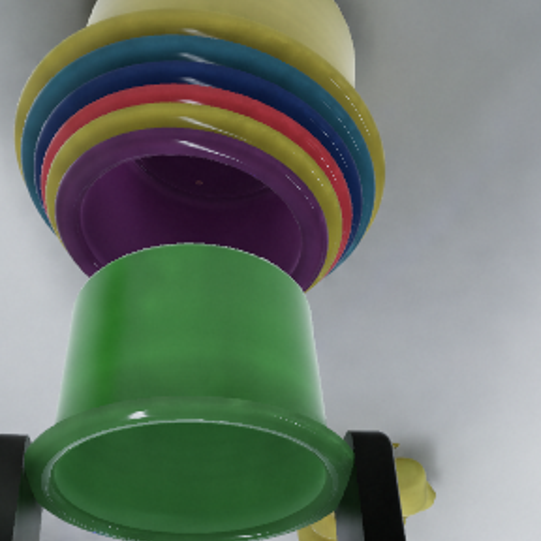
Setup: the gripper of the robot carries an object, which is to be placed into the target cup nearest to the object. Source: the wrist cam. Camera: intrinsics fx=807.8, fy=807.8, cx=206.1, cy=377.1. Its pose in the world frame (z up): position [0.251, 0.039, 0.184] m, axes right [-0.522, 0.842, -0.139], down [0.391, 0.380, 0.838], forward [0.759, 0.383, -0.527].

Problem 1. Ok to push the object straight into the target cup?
No. Tilt the object's back end 8.0° left, pivoting on its leading end. Shift the object 3.2 mm left and 9.2 mm to the far side. Then push it straight in.
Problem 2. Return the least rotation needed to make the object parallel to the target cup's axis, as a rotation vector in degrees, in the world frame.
[7, 4, 0]
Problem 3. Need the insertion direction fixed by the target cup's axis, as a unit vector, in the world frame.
[0.00, 0.00, -1.00]
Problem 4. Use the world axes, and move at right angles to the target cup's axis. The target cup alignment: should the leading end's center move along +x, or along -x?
+x
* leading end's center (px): (191, 313)
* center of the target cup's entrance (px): (189, 244)
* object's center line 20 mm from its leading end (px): (191, 404)
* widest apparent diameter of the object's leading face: 226 px
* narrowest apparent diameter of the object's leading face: 136 px
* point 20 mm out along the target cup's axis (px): (174, 318)
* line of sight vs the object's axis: 53.3°
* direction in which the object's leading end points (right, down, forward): [0.00, -0.85, 0.53]
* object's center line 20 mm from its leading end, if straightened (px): (175, 403)
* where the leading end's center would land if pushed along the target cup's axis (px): (209, 218)
